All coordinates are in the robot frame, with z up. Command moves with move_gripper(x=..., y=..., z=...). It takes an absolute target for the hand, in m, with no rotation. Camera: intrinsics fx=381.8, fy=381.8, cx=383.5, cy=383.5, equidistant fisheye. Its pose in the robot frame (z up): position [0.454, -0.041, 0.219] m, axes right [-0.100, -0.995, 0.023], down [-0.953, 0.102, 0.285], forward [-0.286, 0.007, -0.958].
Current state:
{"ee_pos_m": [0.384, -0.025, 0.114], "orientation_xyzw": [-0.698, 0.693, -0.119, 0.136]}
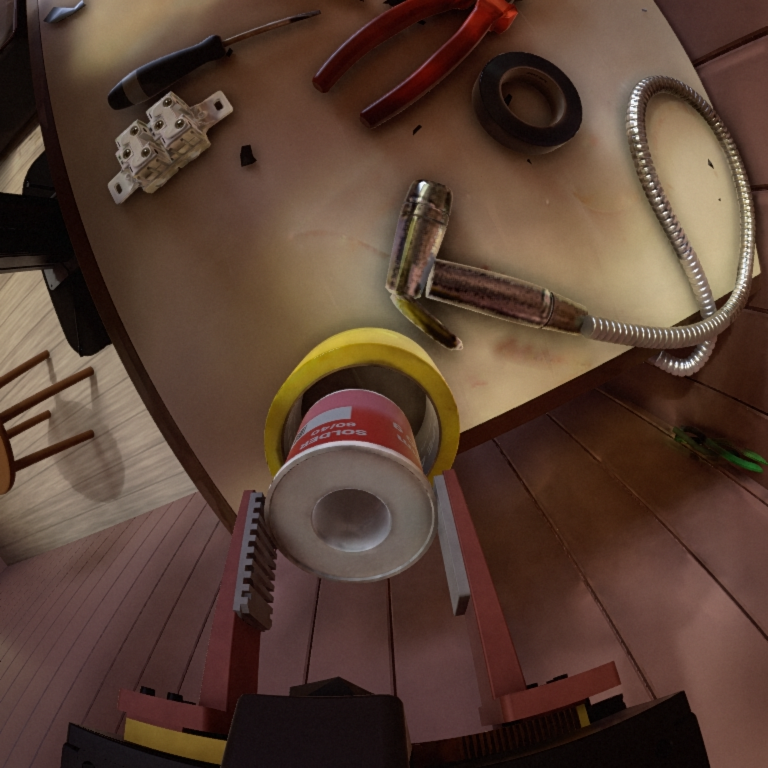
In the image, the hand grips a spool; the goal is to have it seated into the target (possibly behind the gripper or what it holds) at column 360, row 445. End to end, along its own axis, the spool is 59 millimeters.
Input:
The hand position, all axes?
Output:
[0.384, -0.025, 0.114]
